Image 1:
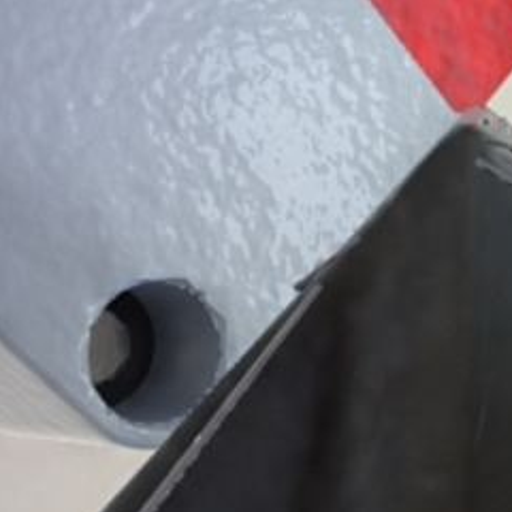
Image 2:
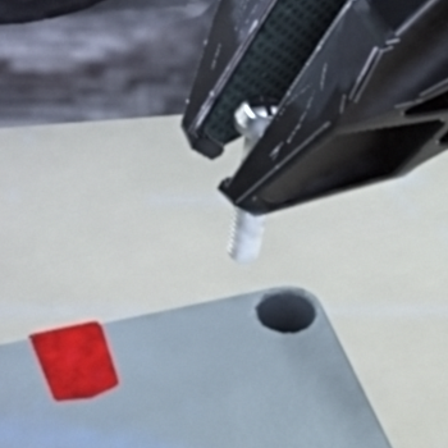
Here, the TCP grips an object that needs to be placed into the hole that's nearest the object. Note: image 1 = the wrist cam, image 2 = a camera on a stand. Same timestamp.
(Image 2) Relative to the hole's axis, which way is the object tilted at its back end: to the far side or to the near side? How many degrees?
far side, 1 deg
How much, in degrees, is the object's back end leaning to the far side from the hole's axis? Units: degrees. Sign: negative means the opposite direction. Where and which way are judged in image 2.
1
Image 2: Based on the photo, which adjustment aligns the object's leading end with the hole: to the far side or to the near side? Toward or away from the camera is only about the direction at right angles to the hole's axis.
far side
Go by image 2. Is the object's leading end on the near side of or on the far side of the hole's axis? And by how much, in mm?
near side, 2 mm
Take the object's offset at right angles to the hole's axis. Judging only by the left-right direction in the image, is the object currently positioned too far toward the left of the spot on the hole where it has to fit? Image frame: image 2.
Yes
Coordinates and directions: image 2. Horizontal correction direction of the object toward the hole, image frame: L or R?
R
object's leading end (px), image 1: [341, 276]
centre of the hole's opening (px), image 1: [159, 353]
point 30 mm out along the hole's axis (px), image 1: [488, 390]
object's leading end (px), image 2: [242, 255]
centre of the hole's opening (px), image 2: [286, 311]
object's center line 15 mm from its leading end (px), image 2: [257, 164]
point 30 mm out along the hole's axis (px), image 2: [289, 136]
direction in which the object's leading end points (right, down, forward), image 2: [-0.20, 0.68, 0.70]
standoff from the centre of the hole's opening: 12 mm
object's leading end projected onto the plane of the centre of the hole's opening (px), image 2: [243, 321]
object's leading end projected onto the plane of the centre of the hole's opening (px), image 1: [228, 273]
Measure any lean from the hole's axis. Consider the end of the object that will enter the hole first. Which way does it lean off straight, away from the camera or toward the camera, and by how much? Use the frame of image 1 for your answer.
Away from the camera, 6°
